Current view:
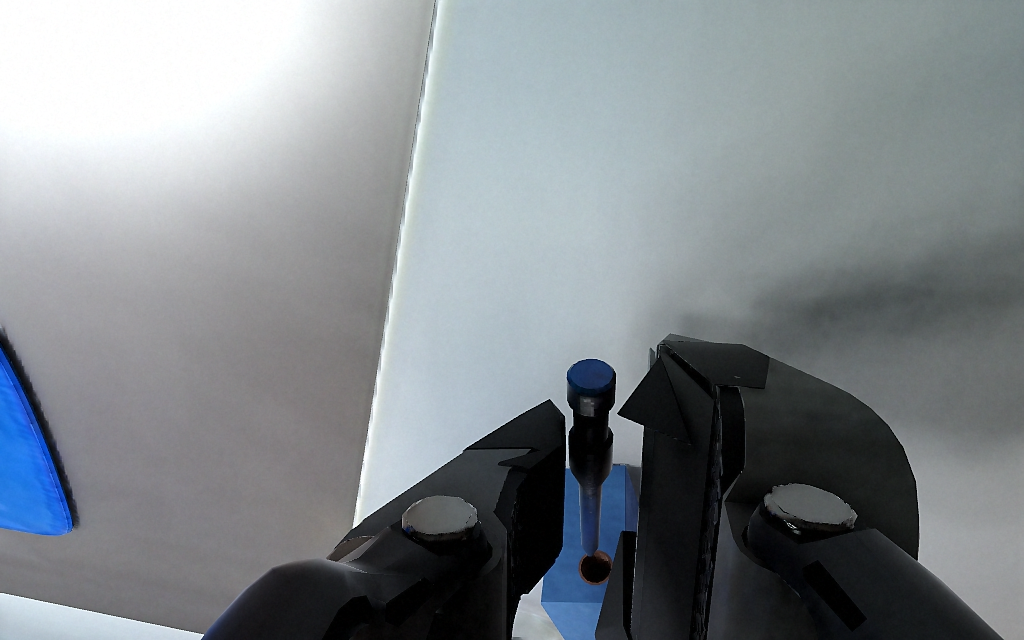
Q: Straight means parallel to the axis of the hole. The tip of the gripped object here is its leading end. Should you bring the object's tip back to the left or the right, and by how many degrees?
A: The right, 13°
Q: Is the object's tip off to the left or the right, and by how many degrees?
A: The left, 13°
